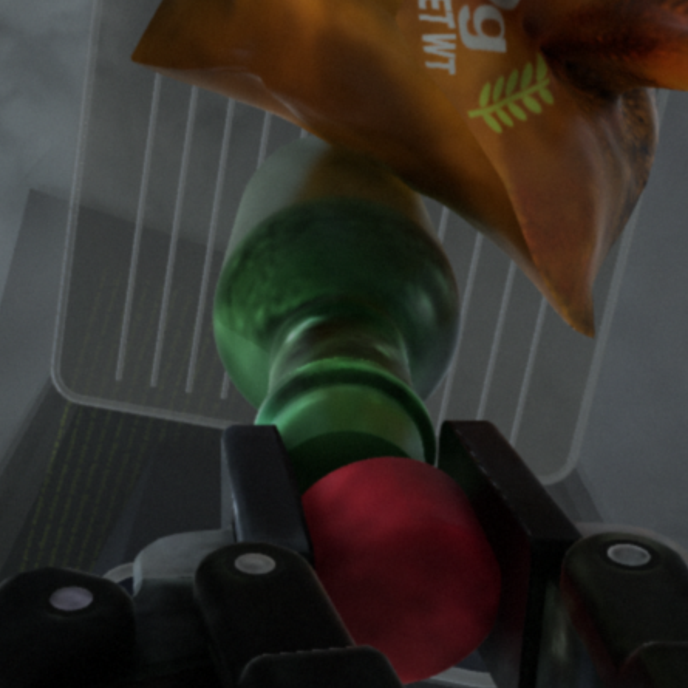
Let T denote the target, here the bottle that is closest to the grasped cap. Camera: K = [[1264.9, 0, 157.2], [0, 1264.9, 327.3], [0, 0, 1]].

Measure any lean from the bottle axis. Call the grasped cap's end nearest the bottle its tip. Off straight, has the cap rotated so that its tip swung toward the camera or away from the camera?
Toward the camera

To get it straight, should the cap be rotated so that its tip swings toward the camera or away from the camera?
Away from the camera

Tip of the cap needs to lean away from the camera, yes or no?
Yes

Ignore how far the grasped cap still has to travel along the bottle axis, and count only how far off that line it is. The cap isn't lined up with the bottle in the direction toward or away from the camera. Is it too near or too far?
Too far

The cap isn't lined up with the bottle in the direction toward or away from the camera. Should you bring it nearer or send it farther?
Nearer

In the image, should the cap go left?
Yes

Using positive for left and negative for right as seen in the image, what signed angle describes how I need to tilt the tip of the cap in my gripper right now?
-9°

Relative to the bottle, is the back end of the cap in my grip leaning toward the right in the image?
Yes

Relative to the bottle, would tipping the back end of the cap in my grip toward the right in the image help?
No
